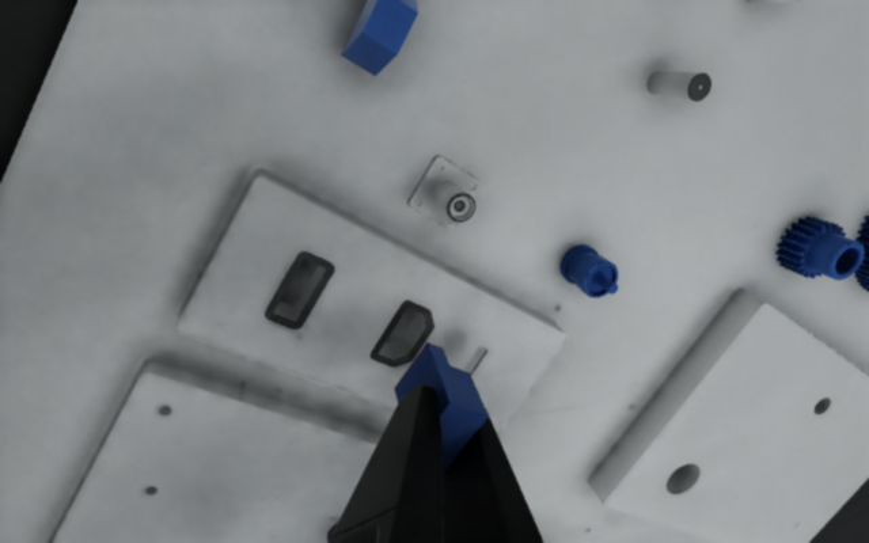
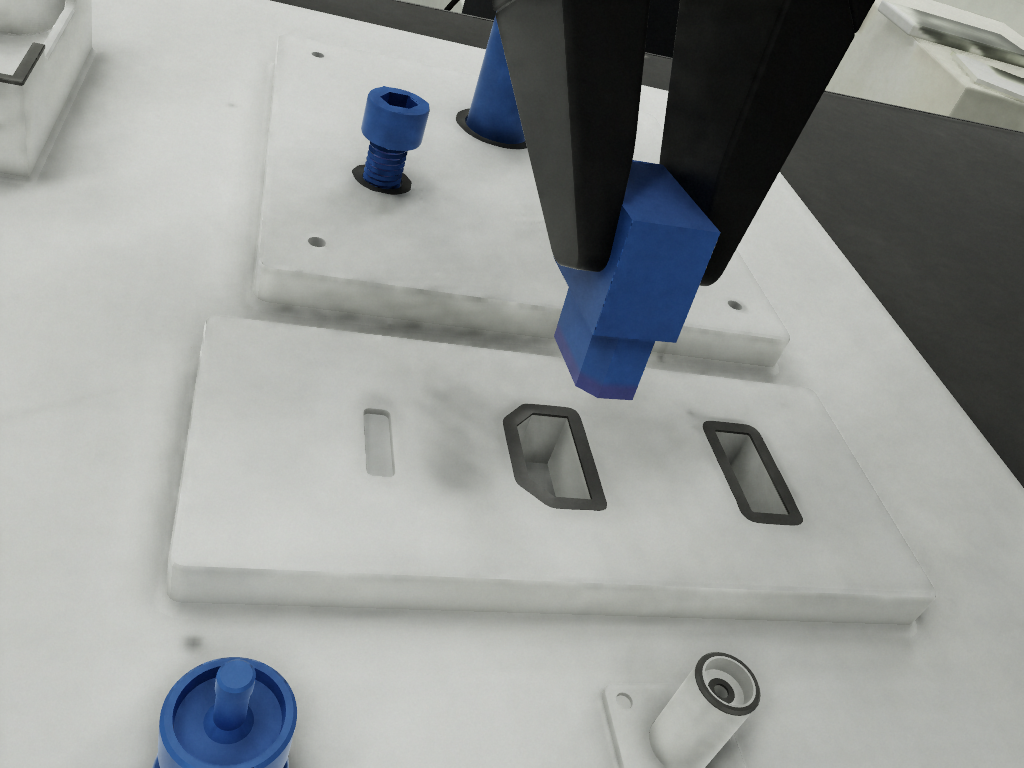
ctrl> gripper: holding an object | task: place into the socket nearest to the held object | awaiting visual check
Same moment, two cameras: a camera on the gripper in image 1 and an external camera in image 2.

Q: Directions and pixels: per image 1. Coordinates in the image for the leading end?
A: (421, 369)

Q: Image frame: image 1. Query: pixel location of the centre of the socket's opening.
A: (405, 336)

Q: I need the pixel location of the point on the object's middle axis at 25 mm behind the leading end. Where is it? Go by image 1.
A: (443, 434)

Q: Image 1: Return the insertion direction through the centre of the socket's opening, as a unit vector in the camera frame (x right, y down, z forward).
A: [-0.27, -0.39, 0.88]

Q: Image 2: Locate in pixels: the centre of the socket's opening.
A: (551, 453)

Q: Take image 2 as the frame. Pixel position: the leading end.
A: (589, 362)

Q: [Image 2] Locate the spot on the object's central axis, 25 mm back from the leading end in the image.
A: (643, 205)

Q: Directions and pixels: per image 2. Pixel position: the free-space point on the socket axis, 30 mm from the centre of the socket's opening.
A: (616, 303)

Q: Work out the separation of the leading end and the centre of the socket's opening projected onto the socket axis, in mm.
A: 19 mm

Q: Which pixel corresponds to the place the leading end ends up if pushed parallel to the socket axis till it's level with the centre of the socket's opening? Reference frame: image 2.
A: (549, 454)

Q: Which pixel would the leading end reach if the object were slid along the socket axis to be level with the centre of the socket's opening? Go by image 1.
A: (406, 336)

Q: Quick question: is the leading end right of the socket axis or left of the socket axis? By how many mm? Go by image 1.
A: 0 mm

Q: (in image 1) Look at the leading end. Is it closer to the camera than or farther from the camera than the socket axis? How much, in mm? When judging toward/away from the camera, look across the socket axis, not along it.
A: 0 mm

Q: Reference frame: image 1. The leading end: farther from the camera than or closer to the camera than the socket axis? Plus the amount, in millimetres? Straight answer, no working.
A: 0 mm

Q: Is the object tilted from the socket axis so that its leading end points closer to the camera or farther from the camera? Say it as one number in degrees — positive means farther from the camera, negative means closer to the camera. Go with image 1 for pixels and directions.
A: -4.7

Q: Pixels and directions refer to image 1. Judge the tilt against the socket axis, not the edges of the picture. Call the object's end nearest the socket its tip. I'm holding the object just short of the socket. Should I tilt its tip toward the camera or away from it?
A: Away from the camera.

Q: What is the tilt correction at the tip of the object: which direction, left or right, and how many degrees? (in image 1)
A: Left, 3.7°

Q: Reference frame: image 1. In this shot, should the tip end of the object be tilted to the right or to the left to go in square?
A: It should be tilted to the left.
